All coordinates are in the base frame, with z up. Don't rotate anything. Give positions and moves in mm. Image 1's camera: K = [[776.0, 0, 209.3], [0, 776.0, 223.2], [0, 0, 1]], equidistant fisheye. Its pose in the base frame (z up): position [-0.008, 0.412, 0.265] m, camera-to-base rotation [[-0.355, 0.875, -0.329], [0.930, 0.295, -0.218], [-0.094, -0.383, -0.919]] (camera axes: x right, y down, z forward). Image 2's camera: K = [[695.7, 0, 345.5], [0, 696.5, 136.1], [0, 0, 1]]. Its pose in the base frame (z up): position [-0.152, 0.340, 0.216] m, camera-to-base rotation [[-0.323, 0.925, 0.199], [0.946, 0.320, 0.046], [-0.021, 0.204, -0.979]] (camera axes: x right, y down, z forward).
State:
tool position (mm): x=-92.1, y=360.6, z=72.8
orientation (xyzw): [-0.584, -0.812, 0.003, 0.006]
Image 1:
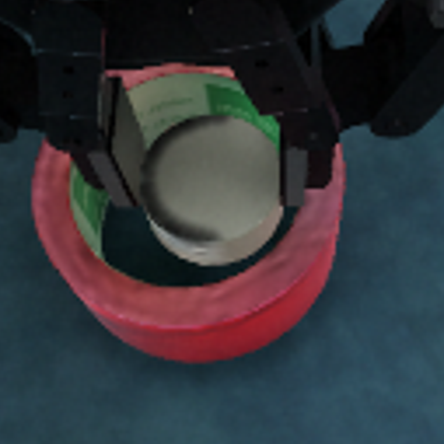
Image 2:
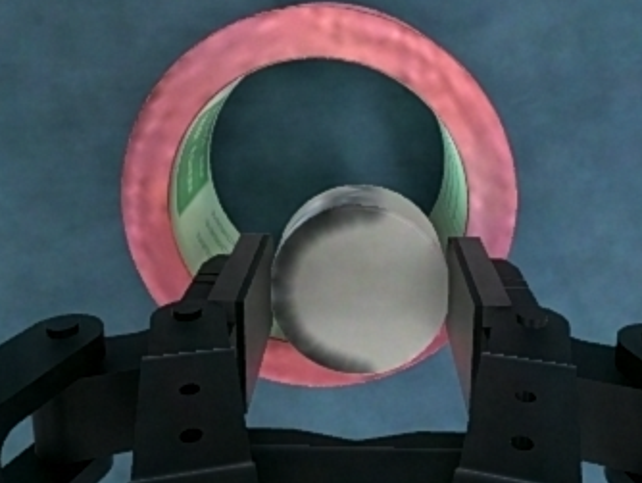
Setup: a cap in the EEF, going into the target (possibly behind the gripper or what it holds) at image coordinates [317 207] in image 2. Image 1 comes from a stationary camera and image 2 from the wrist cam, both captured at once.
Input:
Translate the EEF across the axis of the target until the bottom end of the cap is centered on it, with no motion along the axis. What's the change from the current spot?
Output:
x=-8.5, y=-14.1, z=0.0
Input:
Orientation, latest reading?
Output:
[-0.584, -0.812, 0.003, 0.006]
